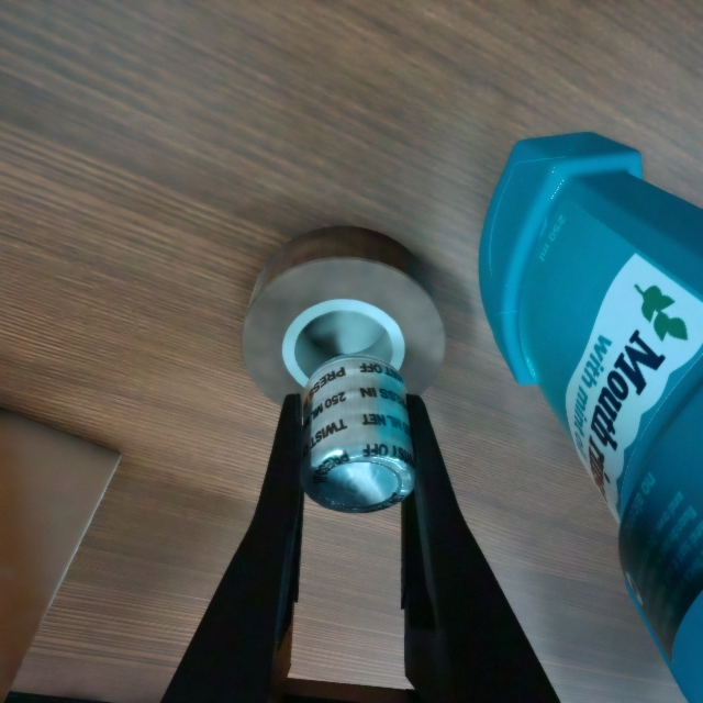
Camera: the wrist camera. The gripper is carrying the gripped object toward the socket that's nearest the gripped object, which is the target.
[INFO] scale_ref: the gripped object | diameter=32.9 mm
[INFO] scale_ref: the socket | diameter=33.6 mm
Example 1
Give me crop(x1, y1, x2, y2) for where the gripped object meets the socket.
crop(200, 230, 520, 550)
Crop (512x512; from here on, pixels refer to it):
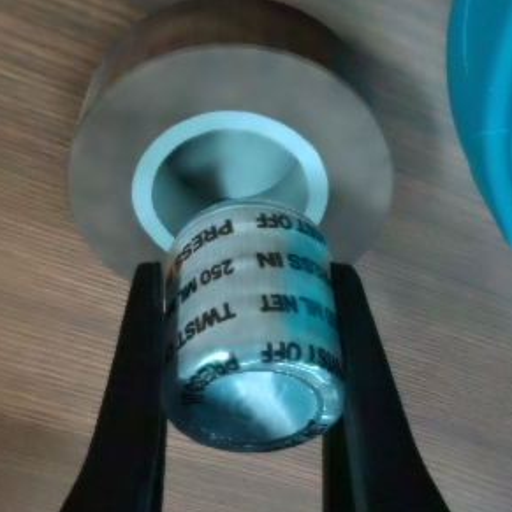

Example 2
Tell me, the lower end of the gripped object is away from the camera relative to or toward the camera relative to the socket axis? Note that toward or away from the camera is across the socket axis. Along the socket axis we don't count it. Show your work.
Leading end at (248, 251), socket at (230, 196)
Gap along the axis ≈ 13.1 mm
Pushed straight in, it lands at (247, 212)
Its miss has a component of 16.5 px away from the camera
Scale that way ≈ 3.68 px/mm
Offset = 16.5 / 3.68 = 4.5 mm
So: Away

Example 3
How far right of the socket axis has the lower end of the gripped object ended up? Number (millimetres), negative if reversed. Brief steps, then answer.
Leading end at (248, 251), socket at (230, 196)
Gap along the axis ≈ 13.1 mm
Pushed straight in, it lands at (247, 212)
Its miss has a component of 16.3 px right
Scale that way ≈ 4.62 px/mm
Offset = 16.3 / 4.62 = 3.5 mm
So: 3.5

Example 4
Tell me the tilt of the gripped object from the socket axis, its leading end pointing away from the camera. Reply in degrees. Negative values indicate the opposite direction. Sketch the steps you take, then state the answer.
Leading end at (248, 251)
30 mm back along its center line: (253, 376)
If it were straight, that would be at (253, 367)
The difference has a component of 9.4 px away from the camera
At about 3.85 px/mm, that's 9.4 / 3.85 = 2.4 mm
Its rear end leans asin(2.4 / 30) = 5° that way, so its leading end points toward the camera
So: -5

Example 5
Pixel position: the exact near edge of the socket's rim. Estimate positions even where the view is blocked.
(228, 128)

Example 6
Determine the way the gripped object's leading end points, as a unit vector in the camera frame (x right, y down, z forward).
[-0.02, -0.65, 0.76]

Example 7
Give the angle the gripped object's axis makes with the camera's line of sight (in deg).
45°
